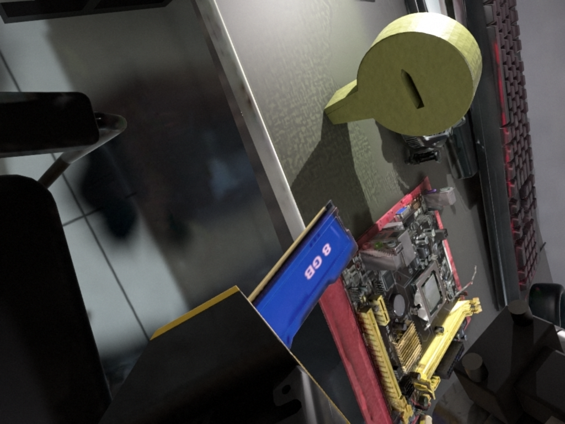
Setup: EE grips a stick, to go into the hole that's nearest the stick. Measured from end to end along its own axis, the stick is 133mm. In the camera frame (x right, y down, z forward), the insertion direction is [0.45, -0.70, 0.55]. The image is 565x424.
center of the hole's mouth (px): (411, 89)
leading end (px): (343, 223)
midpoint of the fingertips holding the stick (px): (259, 336)
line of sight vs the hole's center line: 34°
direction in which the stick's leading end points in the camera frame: [0.55, -0.60, 0.57]
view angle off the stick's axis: 51°
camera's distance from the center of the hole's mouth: 32.8 cm
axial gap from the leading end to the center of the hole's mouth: 137.2 mm
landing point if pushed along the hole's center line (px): (411, 88)
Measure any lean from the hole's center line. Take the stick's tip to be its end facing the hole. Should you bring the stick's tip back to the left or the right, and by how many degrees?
The left, 8°
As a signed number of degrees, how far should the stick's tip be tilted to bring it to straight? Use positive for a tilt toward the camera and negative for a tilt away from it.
+3°
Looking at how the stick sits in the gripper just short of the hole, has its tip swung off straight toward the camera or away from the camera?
Its tip has swung 3° away from the camera.
